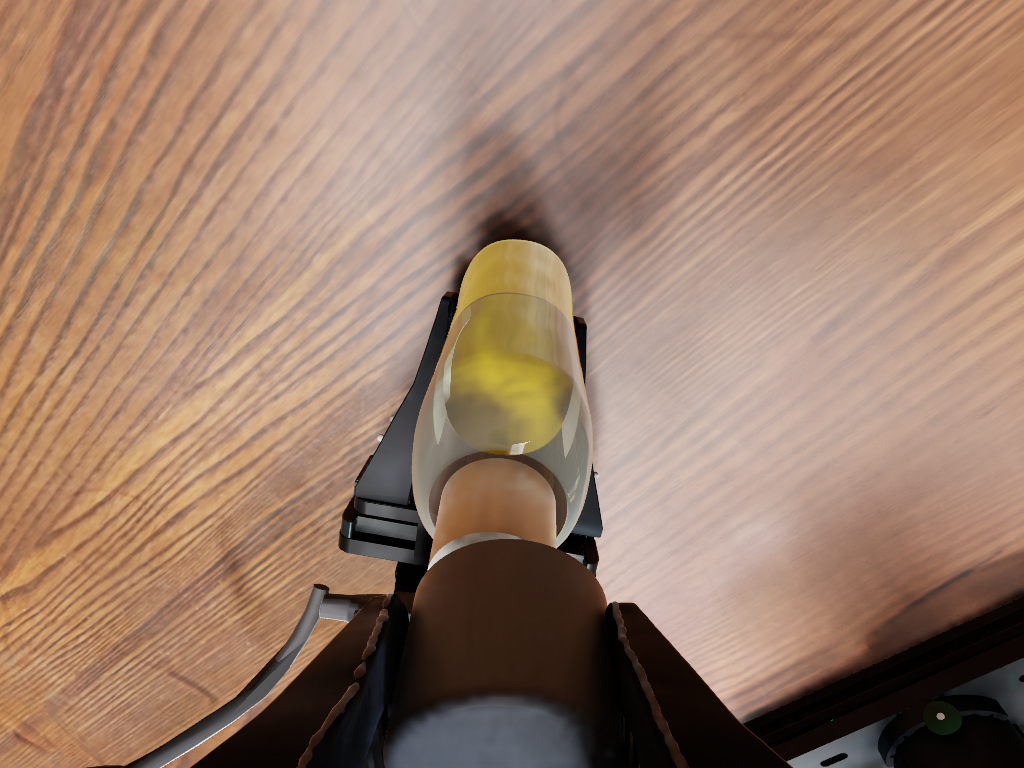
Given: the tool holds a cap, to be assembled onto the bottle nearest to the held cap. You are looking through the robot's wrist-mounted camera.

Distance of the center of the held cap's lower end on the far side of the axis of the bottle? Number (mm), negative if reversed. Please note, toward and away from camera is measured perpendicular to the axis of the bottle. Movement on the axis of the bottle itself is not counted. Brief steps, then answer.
Leading end at (510, 614), bottle at (491, 586)
Gap along the axis ≈ 16.9 mm
Pushed straight on, it lands at (513, 544)
Its miss has a component of 43.7 px toward the camera
Scale that way ≈ 3.88 px/mm
Offset = 43.7 / 3.88 = 11.3 mm
So: -11.3

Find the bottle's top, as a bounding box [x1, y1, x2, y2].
[426, 536, 556, 632]

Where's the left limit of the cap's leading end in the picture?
(413, 608)

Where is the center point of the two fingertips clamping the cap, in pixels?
(509, 635)

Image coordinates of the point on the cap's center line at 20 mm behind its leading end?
(505, 729)

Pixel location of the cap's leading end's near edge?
(516, 539)

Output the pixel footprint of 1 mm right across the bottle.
5.0

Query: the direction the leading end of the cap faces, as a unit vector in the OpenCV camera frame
[0.03, -0.45, 0.89]
